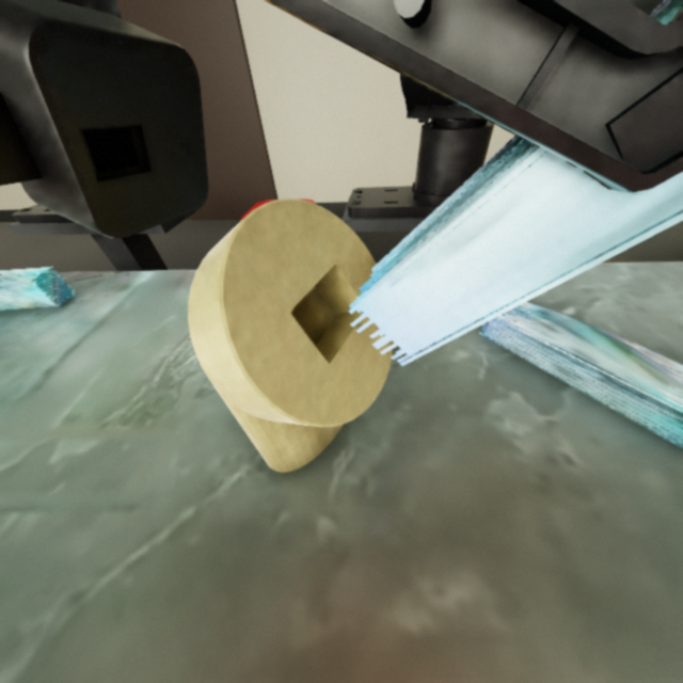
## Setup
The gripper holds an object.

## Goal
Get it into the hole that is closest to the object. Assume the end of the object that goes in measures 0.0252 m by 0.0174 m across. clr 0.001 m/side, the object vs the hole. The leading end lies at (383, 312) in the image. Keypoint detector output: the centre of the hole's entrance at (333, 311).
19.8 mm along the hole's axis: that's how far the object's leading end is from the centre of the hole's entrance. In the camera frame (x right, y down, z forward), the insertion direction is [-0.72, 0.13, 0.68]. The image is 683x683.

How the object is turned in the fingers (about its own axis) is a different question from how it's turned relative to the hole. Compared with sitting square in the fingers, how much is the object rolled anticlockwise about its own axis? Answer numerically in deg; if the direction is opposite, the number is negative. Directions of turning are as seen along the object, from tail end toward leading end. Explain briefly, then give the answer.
Across its leading end, its midline runs from (358, 288) to (406, 335)
Square in the fingers, that would run from (358, 288) to (406, 335)
So it's rolled about 0°
So: 0

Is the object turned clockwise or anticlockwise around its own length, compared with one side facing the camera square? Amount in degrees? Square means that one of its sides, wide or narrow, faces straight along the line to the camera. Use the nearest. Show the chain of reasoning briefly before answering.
Across its leading end, its midline runs from (358, 288) to (406, 335)
Square to the camera, that would run from (362, 284) to (404, 340)
So it's rolled about 17° anticlockwise
So: Anticlockwise, 17 degrees

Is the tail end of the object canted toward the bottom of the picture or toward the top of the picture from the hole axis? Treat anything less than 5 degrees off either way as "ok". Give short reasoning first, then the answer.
Leading end at (383, 312)
30 mm back along its center line: (505, 221)
If it were straight, that would be at (529, 276)
The difference has a component of 59.3 px toward the top of the picture
At about 5.93 px/mm, that's 59.3 / 5.93 = 10.0 mm
Its tail end leans asin(10.0 / 30) = 19° that way, so its leading end points toward the bottom of the picture
So: Up

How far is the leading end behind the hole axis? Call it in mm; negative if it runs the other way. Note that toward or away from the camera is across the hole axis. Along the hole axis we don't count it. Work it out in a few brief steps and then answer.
Leading end at (383, 312), hole at (333, 311)
Gap along the axis ≈ 19.8 mm
Pushed straight in, it lands at (328, 326)
Its miss has a component of 9.3 px toward the viewer
Scale that way ≈ 2.29 px/mm
Offset = 9.3 / 2.29 = 4.1 mm
So: -4.1
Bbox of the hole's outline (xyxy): [289, 262, 366, 364]
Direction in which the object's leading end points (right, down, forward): [-0.59, 0.45, 0.67]
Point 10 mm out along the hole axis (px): (358, 303)
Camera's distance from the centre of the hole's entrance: 8.2 cm
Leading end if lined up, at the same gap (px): (387, 294)
